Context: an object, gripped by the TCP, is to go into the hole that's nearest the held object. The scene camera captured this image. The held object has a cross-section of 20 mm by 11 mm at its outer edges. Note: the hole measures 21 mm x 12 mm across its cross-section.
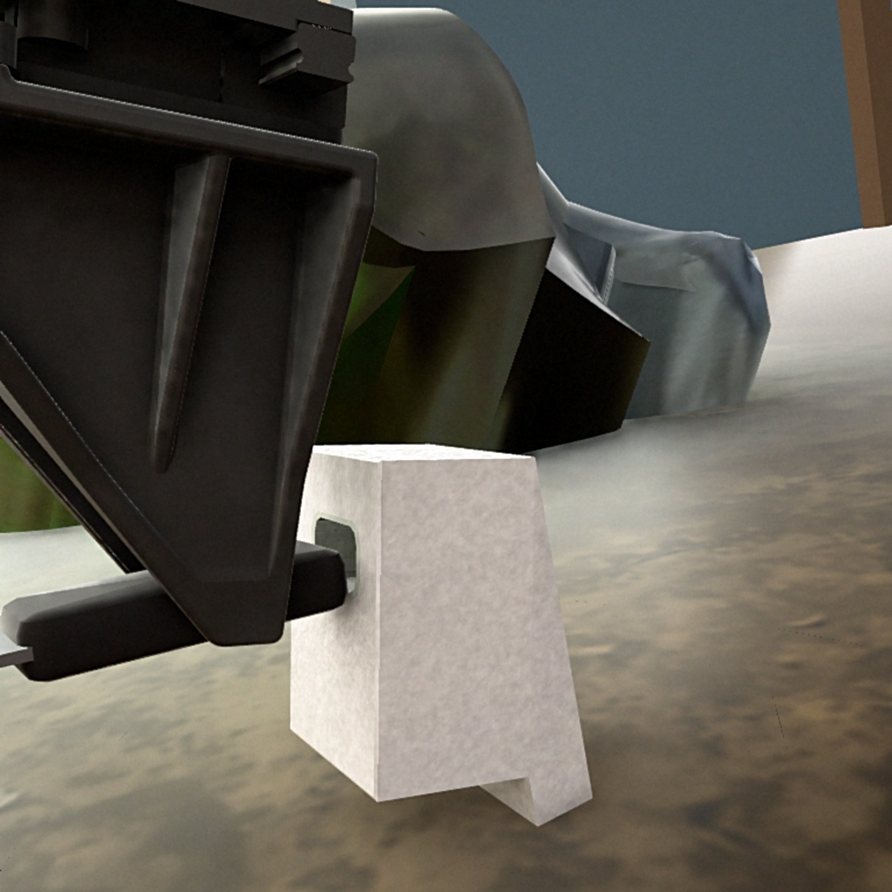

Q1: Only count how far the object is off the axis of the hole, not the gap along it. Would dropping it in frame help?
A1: No

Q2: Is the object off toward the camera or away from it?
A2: toward

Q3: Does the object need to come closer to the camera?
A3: No.

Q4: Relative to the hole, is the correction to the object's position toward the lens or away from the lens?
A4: Away from the lens

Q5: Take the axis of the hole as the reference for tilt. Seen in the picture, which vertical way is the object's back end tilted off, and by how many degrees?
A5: Down, 8°

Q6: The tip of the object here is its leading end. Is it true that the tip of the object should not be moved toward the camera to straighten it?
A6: No
